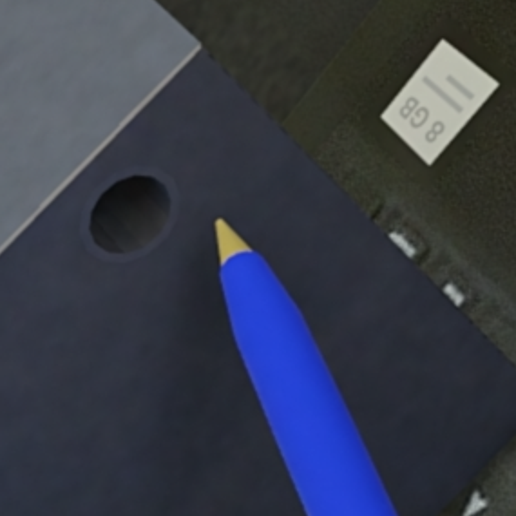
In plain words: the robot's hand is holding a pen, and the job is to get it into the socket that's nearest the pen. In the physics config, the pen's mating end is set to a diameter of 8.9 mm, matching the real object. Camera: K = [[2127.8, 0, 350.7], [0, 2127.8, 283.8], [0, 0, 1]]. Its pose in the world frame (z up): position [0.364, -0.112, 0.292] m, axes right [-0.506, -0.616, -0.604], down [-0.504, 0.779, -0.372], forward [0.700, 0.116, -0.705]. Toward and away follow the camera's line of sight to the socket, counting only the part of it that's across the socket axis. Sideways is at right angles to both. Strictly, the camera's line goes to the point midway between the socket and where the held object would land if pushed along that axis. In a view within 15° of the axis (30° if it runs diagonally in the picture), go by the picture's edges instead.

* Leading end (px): [219, 222]
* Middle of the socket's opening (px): [130, 214]
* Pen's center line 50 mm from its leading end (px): [336, 486]
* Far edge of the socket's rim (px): [154, 239]
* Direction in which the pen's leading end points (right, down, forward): [-0.30, -0.61, 0.73]
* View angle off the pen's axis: 40°

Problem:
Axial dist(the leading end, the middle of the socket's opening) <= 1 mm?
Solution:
No
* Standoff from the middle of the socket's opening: 10 mm
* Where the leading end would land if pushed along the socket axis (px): [183, 184]
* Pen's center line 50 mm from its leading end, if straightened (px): [427, 438]
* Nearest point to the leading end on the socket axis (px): [165, 253]

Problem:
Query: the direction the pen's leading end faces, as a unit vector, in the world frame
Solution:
[0.97, -0.20, -0.11]

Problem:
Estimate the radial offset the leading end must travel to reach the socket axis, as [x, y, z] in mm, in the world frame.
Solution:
[0.0, 7.1, 4.0]

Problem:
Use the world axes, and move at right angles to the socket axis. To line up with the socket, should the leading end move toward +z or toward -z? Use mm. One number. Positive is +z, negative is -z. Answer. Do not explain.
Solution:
4

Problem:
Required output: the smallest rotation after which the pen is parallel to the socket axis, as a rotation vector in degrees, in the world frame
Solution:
[0, -6, 12]

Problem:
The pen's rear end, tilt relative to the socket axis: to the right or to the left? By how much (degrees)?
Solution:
Left, 13°

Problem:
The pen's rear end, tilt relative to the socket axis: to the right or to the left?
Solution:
Left

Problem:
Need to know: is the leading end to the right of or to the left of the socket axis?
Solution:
Right

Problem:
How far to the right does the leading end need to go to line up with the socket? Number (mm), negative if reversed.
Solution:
-8
